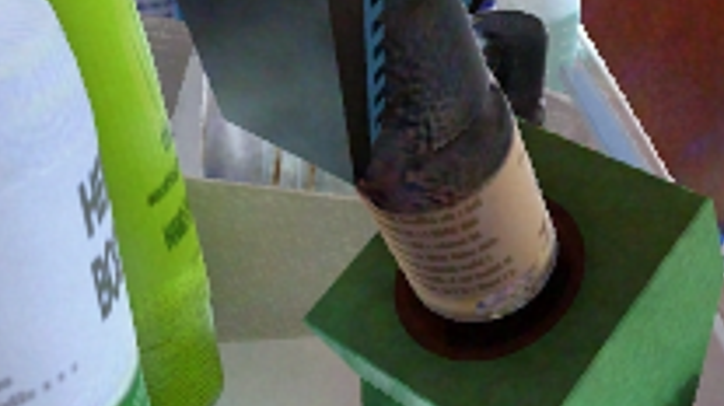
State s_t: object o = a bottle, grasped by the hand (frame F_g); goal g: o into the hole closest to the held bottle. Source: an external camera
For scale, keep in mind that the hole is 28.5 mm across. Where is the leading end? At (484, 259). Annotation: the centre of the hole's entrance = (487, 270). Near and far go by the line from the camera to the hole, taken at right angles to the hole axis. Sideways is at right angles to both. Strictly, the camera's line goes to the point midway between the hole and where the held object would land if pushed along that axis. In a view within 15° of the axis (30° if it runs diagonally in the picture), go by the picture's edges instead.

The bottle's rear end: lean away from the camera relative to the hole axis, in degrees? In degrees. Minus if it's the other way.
-3
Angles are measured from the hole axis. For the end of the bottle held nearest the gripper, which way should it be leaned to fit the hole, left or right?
left
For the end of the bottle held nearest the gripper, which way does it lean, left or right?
right
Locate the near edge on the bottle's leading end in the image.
(518, 314)
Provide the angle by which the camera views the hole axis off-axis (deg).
37
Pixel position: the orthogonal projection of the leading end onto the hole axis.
(481, 260)
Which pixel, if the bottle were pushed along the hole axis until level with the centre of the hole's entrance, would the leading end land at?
(490, 269)
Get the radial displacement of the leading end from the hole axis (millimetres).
0.5
